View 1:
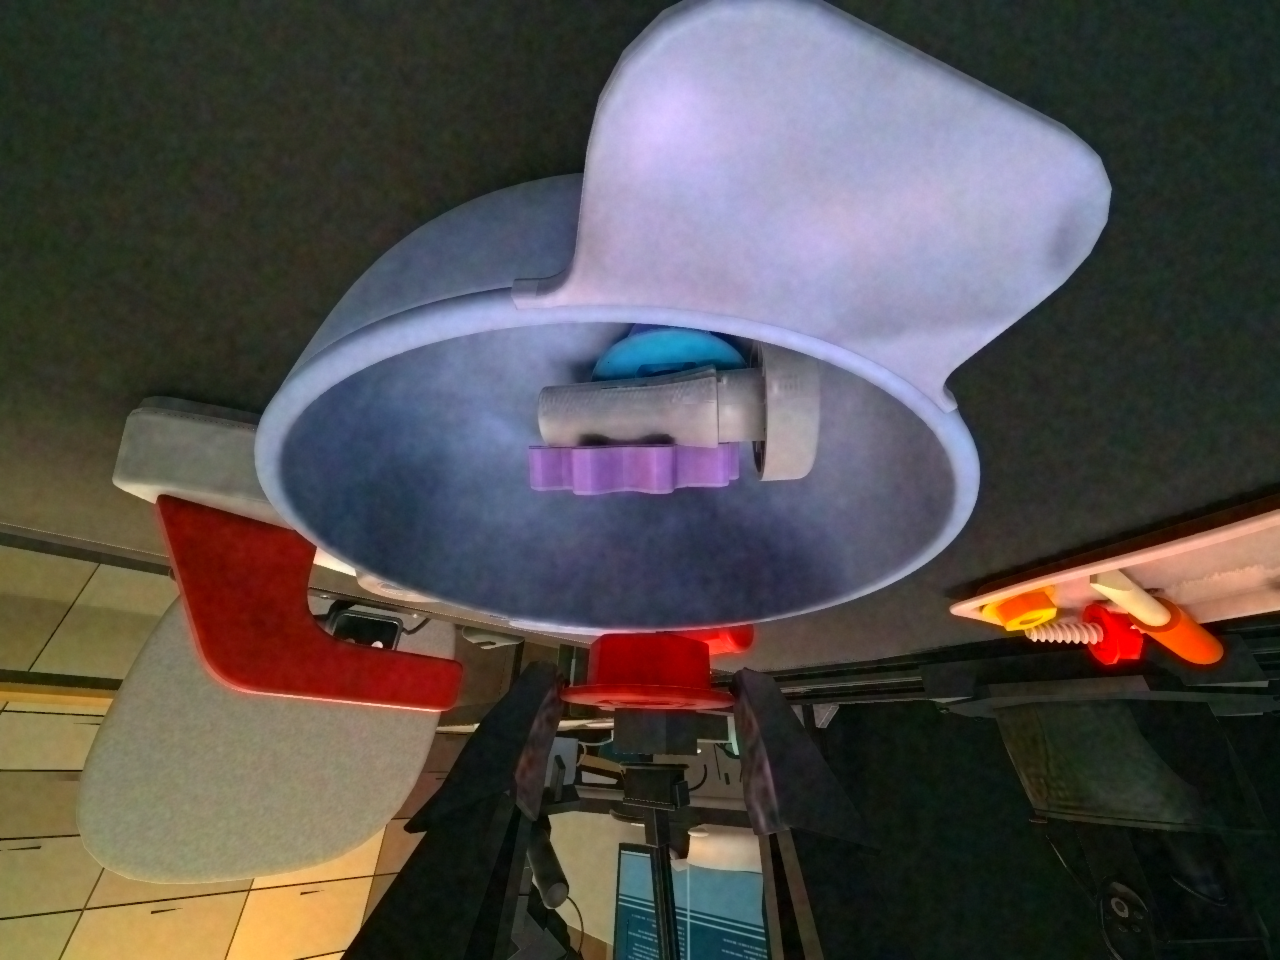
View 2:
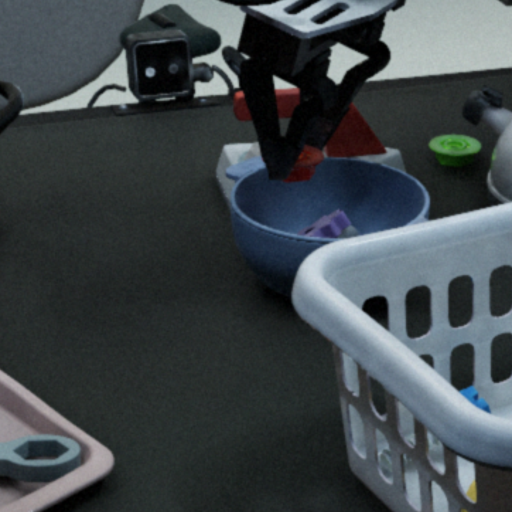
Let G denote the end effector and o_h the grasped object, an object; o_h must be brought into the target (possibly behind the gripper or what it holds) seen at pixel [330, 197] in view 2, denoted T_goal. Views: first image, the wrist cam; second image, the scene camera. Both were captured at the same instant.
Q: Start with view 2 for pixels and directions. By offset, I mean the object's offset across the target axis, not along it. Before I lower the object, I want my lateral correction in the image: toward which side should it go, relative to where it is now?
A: The right.
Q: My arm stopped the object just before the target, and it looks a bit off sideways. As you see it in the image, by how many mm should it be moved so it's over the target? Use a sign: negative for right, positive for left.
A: -22.4 mm
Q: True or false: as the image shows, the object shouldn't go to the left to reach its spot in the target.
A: True
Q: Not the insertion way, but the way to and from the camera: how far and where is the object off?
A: 5.4 mm too far from the camera
